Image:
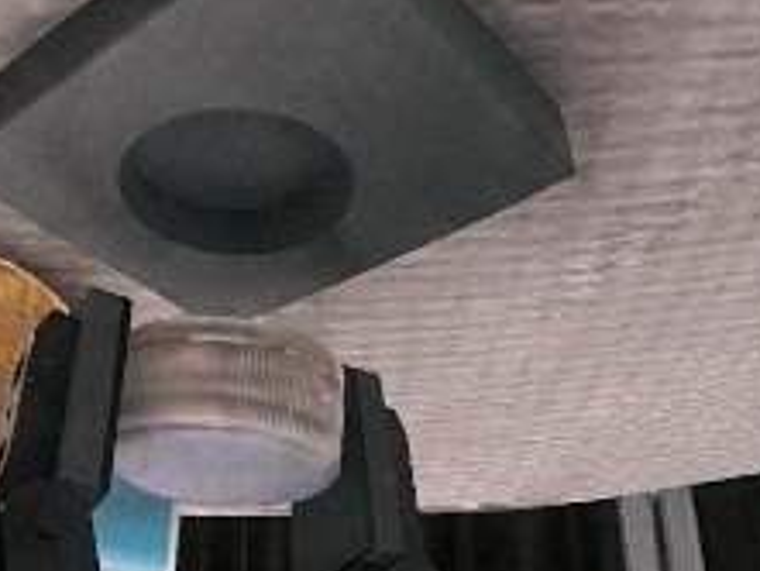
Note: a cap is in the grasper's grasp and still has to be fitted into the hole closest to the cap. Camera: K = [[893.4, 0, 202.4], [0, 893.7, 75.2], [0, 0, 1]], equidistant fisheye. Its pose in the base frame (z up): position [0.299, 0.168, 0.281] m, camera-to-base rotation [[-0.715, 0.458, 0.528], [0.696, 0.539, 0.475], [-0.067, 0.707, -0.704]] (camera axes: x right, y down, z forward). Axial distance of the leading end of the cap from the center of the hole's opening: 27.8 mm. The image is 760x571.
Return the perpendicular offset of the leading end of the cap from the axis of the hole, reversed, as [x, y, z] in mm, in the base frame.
[-10.6, -10.2, 0.0]
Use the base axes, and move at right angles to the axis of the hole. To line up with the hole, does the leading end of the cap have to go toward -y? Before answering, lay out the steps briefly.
Move to the right ≈ 0.4 mm, along [-0.71, 0.70, 0.00]
Move away from the viewer ≈ -14.7 mm, along [0.70, 0.71, 0.00]
y: 0.4 × 0.7 + -14.7 × 0.71 = -10.2 mm
So: Yes
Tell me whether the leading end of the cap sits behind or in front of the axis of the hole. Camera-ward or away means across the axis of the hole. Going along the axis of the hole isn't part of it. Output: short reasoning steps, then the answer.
Leading end at (222, 373), hole at (236, 189)
Gap along the axis ≈ 27.8 mm
Pushed straight in, it lands at (231, 238)
Its miss has a component of 48.7 px away from the viewer
Scale that way ≈ 3.3 px/mm
Offset = 48.7 / 3.3 = 14.8 mm
So: Behind
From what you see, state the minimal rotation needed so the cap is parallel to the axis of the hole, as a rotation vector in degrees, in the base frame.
[-1, -1, 0]
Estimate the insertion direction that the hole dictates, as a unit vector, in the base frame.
[0.00, 0.00, -1.00]
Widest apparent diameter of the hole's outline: 238 px
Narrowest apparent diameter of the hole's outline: 146 px
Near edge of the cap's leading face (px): (226, 315)
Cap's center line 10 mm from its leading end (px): (218, 428)
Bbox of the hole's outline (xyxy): [117, 108, 355, 255]
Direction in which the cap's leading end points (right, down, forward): [0.09, -0.70, 0.71]
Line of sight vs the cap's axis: 64°
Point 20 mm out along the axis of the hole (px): (230, 289)
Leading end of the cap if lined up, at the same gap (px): (228, 332)
